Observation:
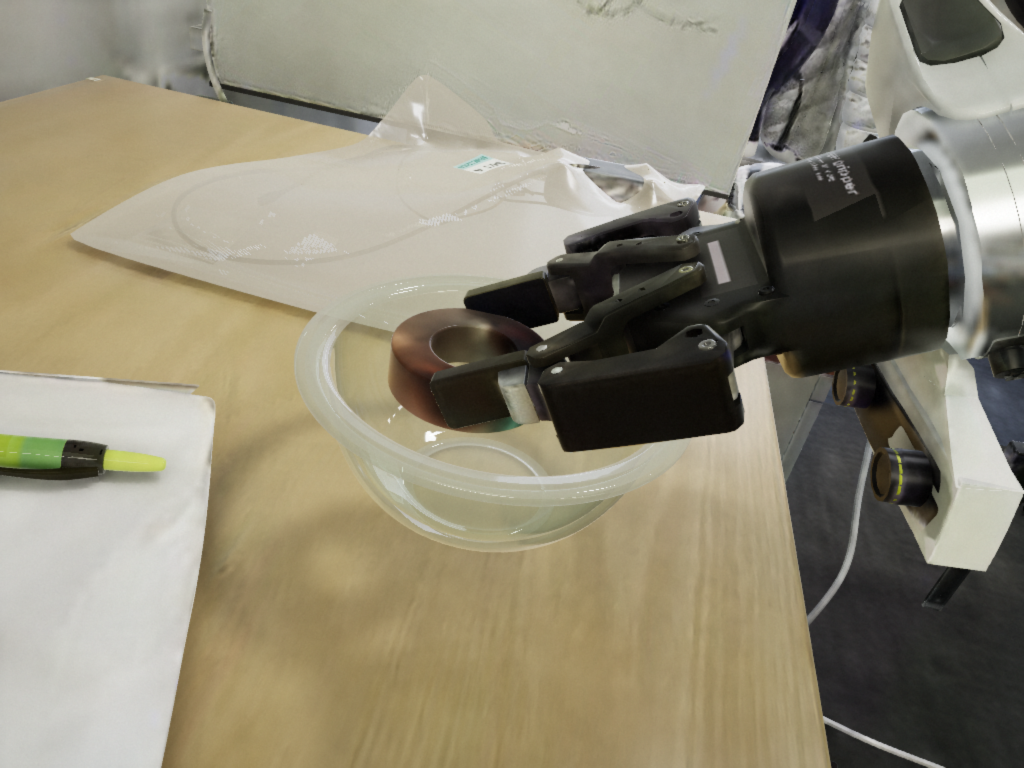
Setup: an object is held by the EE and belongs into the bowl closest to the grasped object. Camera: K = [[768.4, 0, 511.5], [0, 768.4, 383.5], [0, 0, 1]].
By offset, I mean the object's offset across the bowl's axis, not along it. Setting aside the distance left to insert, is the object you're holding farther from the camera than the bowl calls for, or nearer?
Nearer

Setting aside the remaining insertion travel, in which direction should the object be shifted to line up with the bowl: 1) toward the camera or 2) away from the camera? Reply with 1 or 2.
2

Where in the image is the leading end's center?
(467, 385)

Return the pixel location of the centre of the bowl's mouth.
(501, 360)

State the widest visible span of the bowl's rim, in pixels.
363

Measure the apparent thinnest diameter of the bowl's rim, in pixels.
191

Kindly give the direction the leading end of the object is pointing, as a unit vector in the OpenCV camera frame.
[-0.16, 0.83, 0.54]

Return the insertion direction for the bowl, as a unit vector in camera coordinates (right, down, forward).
[-0.16, 0.82, 0.54]

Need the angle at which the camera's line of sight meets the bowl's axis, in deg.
59

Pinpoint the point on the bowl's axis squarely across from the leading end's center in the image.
(502, 355)
